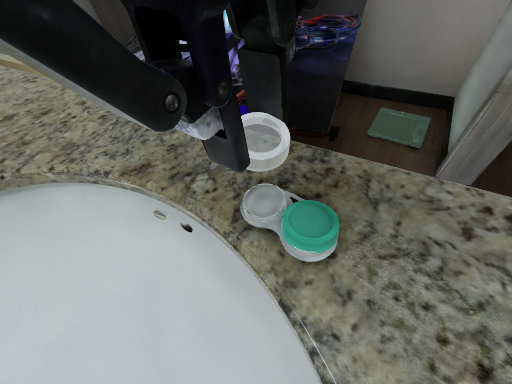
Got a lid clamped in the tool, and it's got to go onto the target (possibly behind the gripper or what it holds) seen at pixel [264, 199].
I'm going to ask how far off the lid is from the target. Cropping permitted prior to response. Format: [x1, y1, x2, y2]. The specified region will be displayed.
[190, 90, 340, 240]
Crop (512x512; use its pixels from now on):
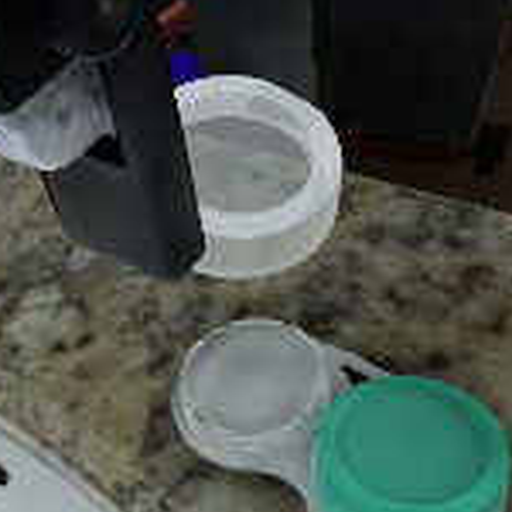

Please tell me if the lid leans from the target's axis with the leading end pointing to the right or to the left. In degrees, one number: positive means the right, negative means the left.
-8.2

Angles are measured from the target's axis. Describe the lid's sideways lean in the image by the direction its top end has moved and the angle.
Right, 8.2°

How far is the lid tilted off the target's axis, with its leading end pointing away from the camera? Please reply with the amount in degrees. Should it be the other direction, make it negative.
11.5

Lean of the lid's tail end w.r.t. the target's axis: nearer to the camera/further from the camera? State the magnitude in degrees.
nearer, 11.5°

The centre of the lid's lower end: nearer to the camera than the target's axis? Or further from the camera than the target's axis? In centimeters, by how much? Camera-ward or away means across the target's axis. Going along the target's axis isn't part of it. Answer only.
further, 0.70 cm

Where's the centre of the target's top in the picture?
[253, 374]

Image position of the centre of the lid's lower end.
[233, 190]

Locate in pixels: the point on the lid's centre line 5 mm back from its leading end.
[235, 168]

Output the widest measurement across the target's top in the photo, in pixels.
150 px

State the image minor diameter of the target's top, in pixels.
119 px

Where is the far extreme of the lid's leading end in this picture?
[226, 111]

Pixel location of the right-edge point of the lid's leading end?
[336, 186]

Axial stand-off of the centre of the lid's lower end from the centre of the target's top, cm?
3.69 cm

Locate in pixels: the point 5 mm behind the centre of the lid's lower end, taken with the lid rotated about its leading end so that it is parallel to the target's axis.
[229, 163]

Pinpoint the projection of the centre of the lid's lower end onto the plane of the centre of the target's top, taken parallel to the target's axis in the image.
[251, 344]
